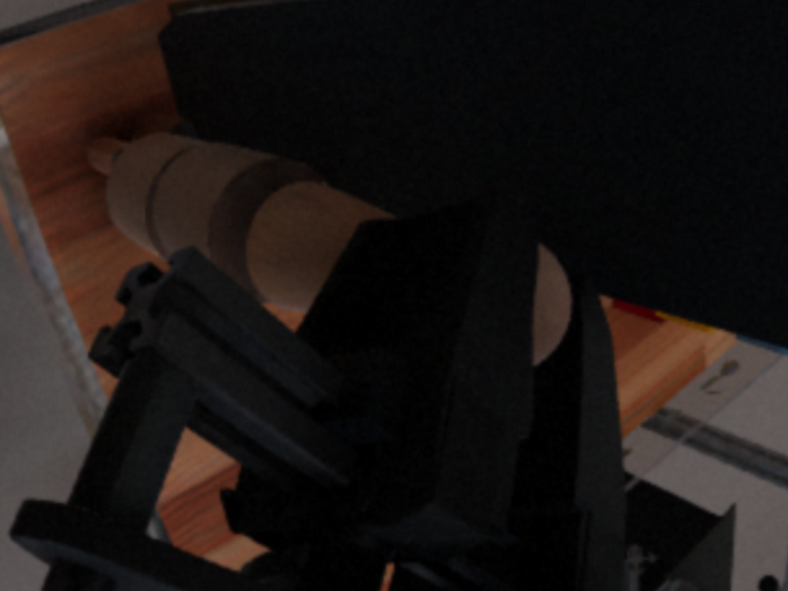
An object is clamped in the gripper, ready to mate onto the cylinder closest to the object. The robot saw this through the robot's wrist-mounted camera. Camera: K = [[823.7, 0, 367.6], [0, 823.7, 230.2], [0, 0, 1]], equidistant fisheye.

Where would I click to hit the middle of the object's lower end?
[301, 245]

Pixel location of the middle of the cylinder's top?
[275, 232]

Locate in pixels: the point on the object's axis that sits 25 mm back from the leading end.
[384, 270]

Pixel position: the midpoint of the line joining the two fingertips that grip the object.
[498, 256]

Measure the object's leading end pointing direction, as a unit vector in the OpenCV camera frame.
[-0.61, -0.14, 0.78]

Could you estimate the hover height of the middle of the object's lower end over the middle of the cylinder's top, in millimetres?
6.8

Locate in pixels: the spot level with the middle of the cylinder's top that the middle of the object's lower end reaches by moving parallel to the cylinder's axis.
[284, 238]

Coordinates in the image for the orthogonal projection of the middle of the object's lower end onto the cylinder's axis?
[292, 239]

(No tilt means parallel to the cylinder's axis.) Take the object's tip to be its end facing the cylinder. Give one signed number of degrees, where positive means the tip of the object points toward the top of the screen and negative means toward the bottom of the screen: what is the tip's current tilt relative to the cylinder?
-3.5

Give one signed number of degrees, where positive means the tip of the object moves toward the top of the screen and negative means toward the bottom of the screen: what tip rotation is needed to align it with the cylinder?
3.5

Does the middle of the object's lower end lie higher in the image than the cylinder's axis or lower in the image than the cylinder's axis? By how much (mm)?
0.5 mm lower

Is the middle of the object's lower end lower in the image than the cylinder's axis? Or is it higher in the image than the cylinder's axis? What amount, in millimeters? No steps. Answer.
0.5 mm lower

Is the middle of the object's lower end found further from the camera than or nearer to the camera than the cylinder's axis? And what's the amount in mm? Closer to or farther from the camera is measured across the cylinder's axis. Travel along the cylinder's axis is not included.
2.4 mm further

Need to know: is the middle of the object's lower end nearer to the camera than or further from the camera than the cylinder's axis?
Further

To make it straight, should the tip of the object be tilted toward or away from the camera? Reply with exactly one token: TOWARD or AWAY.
AWAY

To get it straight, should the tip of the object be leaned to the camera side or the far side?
Lean it 2.0° to the far side.
